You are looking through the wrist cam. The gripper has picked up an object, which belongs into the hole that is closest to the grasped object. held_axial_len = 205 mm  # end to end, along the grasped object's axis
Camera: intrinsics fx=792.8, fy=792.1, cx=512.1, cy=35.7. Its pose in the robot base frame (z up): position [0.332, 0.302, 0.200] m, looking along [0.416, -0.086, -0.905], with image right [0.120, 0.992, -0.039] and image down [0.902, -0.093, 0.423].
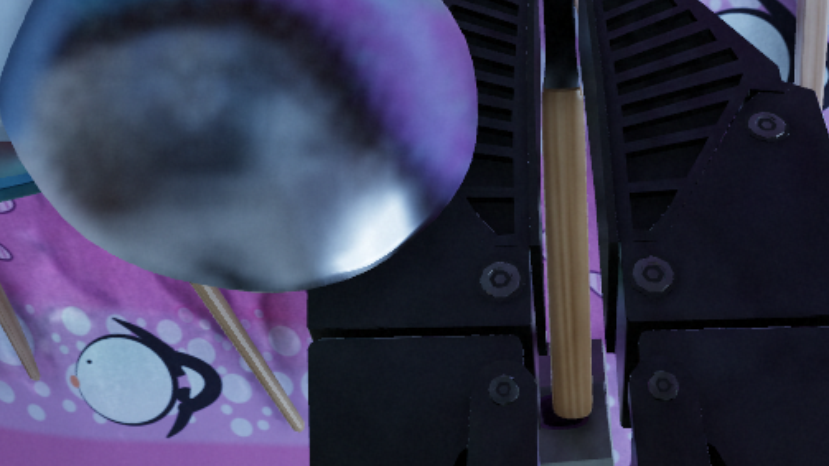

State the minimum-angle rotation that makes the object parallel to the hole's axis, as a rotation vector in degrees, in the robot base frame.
[1, 5, 4]
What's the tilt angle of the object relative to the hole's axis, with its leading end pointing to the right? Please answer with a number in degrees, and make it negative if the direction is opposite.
-4
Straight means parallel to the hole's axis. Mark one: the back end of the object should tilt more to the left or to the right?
left
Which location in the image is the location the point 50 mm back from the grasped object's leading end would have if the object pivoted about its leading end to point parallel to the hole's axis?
[554, 299]
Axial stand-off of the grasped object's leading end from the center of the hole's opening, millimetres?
0.5 mm
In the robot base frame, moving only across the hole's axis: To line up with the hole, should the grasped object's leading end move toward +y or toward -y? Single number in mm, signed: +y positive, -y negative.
-2.9
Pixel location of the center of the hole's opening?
[561, 411]
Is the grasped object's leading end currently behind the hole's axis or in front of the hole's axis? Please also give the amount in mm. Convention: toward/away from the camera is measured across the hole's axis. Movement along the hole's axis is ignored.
In front, 0.6 mm
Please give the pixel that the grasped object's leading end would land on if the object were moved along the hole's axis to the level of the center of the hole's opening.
[572, 411]
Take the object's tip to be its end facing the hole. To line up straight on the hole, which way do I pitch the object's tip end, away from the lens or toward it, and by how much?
Away from the lens, 5°
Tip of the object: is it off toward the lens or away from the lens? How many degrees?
Toward the lens, 5°
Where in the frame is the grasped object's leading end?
[572, 410]
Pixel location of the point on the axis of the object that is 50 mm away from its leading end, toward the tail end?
[568, 282]
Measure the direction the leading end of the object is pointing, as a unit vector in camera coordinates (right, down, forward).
[0.06, 0.84, 0.54]
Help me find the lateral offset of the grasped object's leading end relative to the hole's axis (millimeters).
2.9 mm
